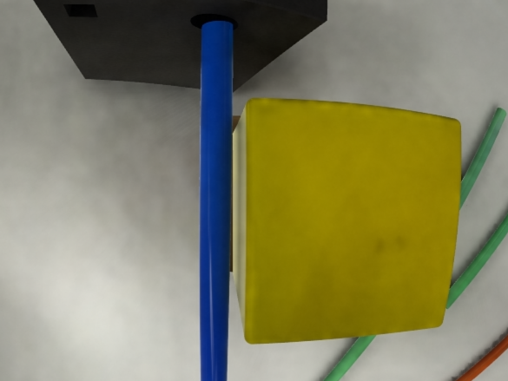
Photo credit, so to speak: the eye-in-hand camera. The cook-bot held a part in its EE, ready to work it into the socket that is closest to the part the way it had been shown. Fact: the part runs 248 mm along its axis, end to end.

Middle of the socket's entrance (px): (214, 23)
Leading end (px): (217, 25)
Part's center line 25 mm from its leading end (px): (217, 114)
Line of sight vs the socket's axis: 65°
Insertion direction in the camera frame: [0.11, -0.97, -0.21]
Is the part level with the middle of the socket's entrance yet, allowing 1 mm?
Yes
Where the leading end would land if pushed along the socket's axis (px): (217, 23)
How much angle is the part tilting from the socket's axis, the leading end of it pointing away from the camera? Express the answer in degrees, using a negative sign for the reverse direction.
-1
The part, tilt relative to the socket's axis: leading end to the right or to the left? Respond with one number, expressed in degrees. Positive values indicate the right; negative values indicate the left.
-6
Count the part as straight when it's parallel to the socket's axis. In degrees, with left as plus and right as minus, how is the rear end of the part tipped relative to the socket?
-6°
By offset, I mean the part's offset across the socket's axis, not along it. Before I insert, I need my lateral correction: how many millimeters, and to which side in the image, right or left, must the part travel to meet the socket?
0.9 mm, left
